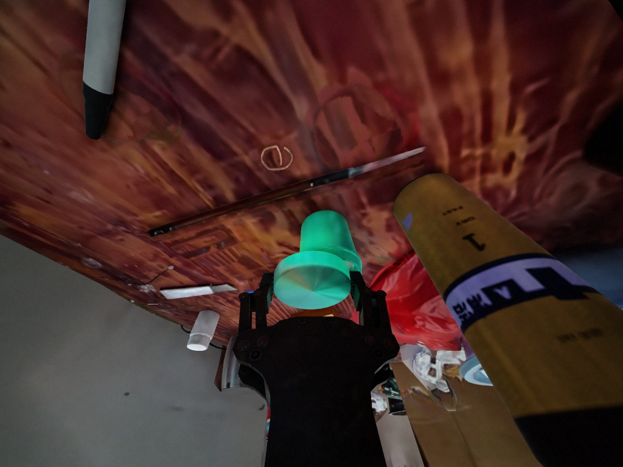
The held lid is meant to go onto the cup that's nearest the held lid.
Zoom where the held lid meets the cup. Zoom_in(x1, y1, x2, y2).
zoom_in(220, 210, 410, 400)
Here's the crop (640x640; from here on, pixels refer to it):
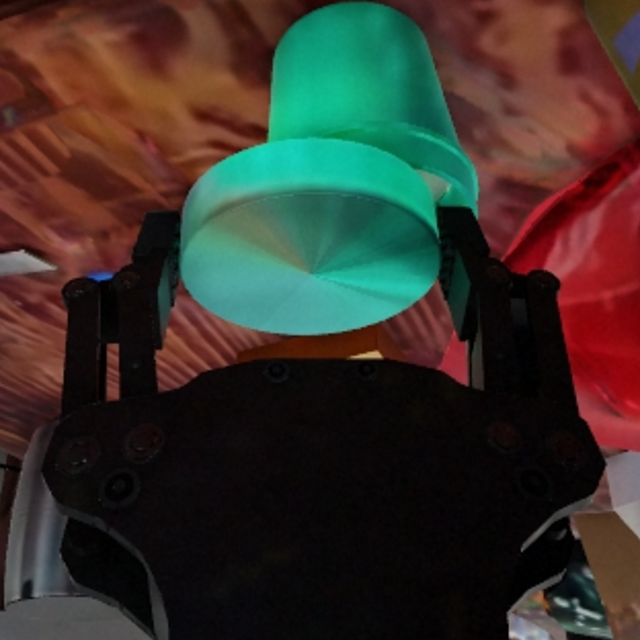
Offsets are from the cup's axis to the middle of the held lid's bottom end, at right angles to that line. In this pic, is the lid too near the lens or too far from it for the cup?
Too near
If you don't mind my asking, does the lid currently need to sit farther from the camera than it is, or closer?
farther
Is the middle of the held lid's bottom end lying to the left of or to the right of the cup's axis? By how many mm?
Left, 16.4 mm
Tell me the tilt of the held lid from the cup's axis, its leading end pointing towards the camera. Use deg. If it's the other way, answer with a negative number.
1
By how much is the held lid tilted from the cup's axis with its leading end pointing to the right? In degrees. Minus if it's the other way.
0
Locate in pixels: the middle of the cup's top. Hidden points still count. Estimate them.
(370, 229)
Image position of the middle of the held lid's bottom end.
(309, 222)
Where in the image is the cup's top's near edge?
(368, 158)
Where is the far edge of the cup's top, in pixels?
(371, 286)
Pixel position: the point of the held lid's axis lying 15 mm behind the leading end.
(311, 273)
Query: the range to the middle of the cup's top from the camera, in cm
18.4 cm
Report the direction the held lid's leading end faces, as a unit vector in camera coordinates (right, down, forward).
[-0.03, -0.67, 0.74]
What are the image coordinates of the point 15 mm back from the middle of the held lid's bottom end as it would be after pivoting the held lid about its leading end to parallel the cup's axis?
(310, 272)
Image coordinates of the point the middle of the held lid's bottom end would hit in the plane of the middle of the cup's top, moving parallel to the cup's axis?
(308, 211)
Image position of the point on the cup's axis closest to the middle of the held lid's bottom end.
(371, 240)
